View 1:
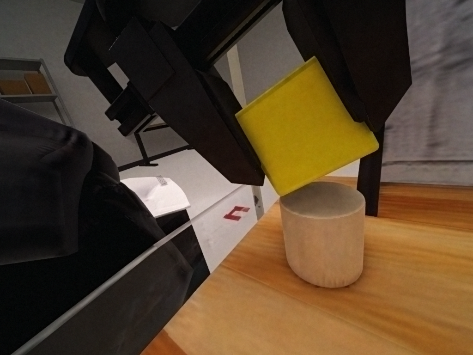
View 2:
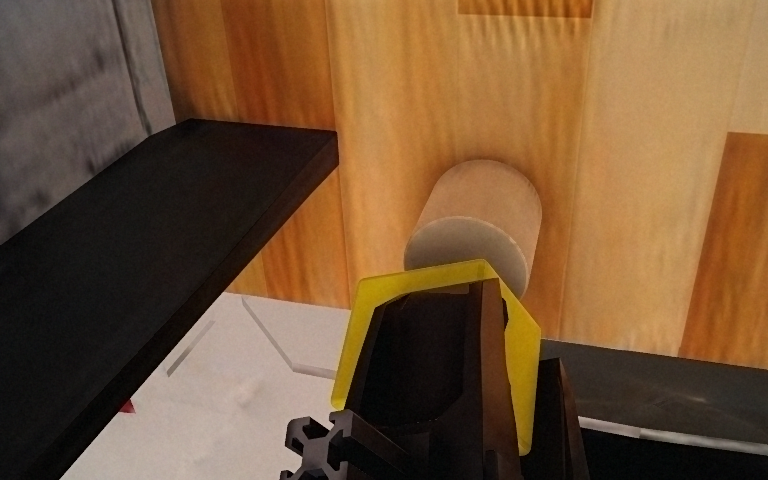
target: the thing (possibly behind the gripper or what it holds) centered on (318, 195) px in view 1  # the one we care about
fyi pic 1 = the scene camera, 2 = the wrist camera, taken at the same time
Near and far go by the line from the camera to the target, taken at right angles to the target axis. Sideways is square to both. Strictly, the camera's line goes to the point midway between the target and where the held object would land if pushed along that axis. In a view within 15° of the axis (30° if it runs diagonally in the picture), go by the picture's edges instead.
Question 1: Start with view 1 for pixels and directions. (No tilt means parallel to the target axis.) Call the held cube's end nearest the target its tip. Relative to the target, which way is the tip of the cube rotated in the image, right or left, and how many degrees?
Right, 24 degrees
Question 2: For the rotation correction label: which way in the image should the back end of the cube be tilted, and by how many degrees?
Right, 24°
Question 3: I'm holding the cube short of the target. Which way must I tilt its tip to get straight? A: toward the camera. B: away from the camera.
B
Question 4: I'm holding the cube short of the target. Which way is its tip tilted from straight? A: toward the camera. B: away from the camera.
A
